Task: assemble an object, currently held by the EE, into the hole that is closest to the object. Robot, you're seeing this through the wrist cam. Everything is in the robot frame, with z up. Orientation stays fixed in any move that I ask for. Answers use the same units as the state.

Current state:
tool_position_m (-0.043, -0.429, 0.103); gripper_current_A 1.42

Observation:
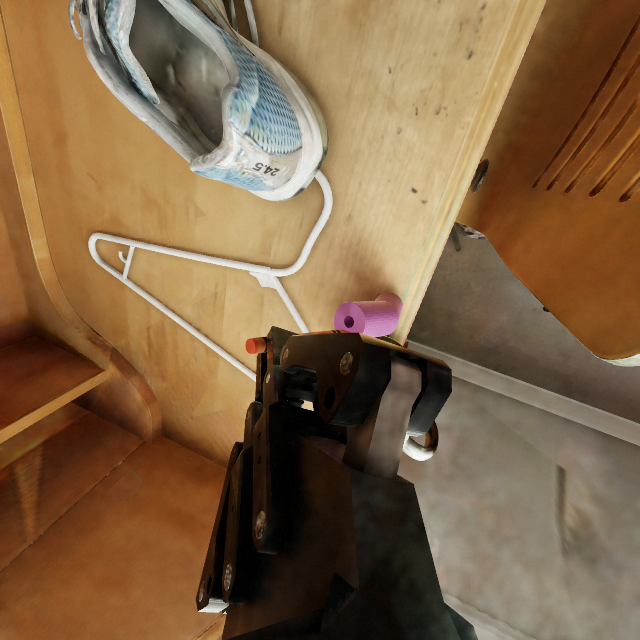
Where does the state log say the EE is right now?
(-0.043, -0.429, 0.103)
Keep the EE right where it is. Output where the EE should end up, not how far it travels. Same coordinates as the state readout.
(-0.043, -0.429, 0.103)
